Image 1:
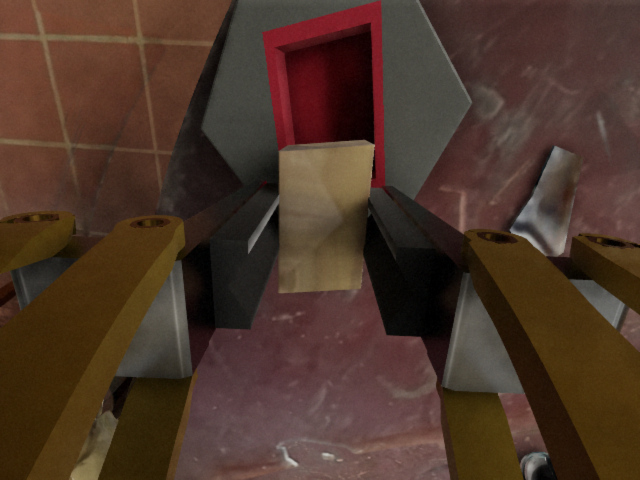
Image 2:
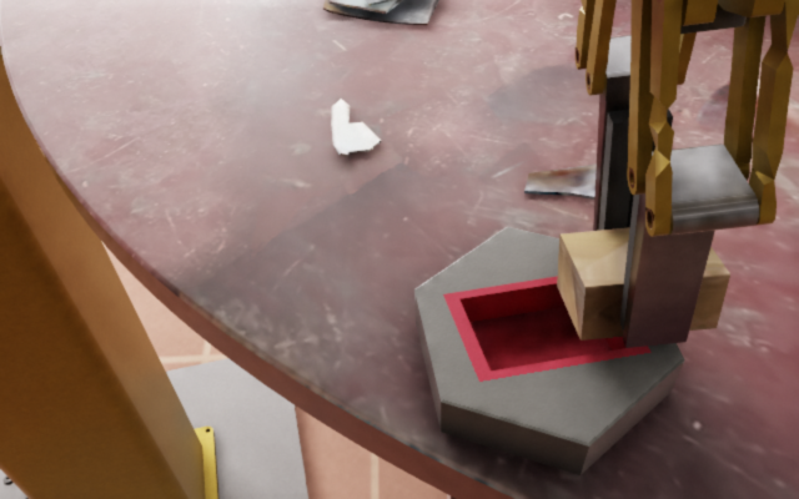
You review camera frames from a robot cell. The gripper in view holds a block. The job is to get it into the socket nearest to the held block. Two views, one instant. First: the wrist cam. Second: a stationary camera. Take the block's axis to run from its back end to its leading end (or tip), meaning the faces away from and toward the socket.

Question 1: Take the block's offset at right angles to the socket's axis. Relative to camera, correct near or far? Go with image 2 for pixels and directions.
Near
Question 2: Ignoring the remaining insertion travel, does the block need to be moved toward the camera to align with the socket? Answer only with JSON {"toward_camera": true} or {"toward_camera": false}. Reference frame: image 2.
{"toward_camera": true}
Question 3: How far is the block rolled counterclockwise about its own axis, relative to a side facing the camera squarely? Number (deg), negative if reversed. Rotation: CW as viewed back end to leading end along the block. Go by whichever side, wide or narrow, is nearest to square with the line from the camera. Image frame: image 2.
20
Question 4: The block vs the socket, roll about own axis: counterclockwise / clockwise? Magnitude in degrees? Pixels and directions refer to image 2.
8 degrees clockwise
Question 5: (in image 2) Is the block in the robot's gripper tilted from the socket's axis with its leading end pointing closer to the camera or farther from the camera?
closer
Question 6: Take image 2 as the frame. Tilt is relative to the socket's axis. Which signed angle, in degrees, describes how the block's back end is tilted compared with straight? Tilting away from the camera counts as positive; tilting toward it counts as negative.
+5°
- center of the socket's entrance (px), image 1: x=327, y=116
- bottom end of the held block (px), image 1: x=323, y=204
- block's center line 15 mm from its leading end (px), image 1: x=322, y=214
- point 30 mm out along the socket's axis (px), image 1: x=317, y=121
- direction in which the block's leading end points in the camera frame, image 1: [0.01, -0.34, 0.94]
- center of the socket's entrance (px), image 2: x=543, y=322
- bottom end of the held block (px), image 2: x=633, y=306
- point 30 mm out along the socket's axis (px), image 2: x=551, y=273
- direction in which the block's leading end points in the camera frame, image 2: [0.10, 0.74, 0.66]
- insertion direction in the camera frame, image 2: [0.04, 0.67, 0.74]
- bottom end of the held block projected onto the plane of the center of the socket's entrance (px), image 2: x=630, y=316
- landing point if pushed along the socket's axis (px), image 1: x=324, y=200
